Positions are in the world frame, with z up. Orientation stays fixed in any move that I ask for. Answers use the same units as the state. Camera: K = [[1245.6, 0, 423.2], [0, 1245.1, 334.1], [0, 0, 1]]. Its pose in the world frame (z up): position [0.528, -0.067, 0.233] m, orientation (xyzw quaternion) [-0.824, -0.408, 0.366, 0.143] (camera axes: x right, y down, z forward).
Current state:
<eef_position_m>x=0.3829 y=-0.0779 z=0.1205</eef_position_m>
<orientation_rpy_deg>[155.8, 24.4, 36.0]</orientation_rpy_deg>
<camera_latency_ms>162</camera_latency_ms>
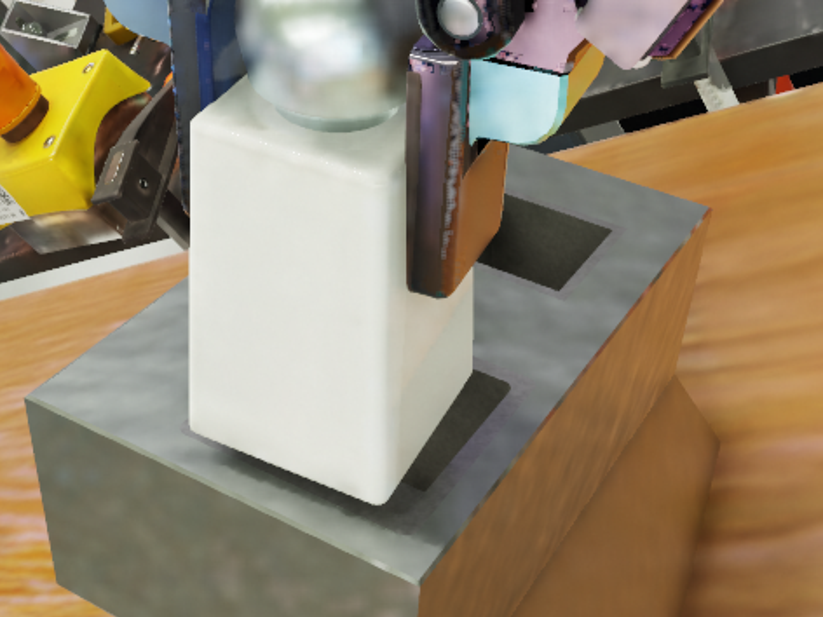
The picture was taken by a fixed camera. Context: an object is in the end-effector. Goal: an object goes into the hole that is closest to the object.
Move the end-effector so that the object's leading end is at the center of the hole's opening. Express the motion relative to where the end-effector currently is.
x=-0.0036 y=0.0020 z=-0.0084
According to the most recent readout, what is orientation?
[155.8, 24.4, 36.0]
